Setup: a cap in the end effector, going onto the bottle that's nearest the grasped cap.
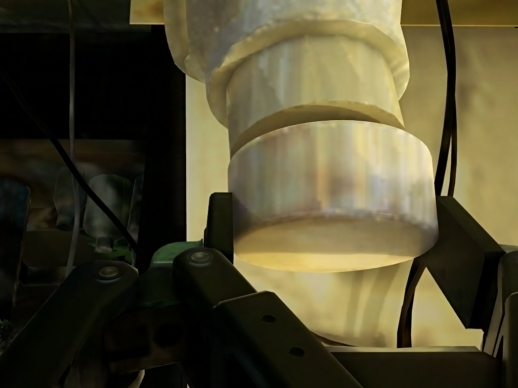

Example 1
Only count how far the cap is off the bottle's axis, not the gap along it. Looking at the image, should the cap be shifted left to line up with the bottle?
Yes
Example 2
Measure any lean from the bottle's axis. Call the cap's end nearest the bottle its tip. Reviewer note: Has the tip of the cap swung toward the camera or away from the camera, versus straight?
The tip has swung 5° toward the camera.
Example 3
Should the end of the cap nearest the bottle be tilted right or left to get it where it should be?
left
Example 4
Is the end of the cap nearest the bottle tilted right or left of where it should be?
right
